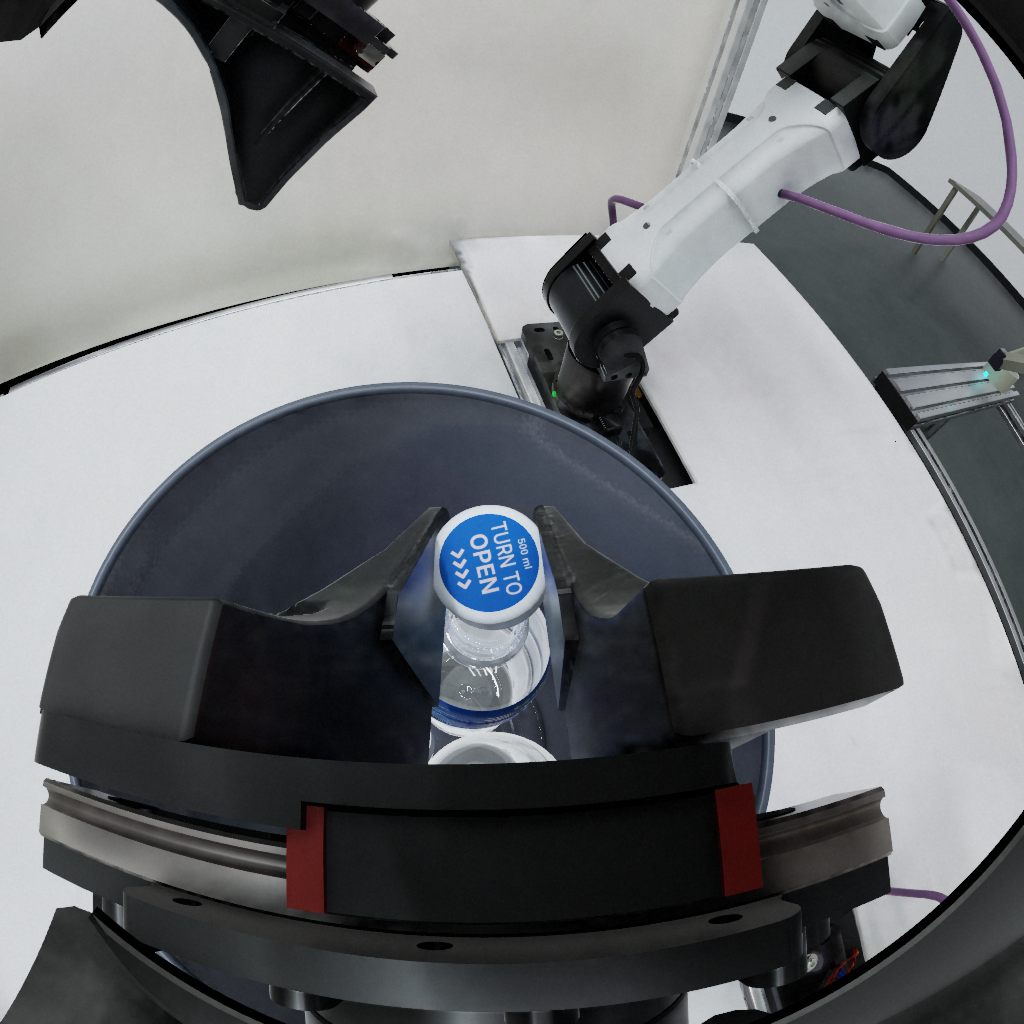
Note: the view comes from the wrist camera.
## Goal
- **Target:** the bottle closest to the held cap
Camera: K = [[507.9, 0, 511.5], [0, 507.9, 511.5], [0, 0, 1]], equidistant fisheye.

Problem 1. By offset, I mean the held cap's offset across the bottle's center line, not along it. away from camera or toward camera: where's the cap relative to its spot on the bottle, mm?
away from camera, 2 mm
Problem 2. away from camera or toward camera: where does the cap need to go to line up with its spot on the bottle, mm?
toward camera, 2 mm
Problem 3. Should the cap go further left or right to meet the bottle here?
right
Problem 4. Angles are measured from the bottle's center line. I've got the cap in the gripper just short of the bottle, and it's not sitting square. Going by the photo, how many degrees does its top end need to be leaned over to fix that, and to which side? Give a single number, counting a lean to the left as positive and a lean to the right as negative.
-6°
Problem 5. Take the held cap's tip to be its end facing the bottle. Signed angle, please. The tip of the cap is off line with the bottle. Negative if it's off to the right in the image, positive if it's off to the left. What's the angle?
-6°
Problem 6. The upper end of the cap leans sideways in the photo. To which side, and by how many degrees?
Left, 6°
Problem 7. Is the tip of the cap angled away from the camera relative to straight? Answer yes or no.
yes
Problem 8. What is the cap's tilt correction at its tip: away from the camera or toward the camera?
The tip needs 13° toward the camera.
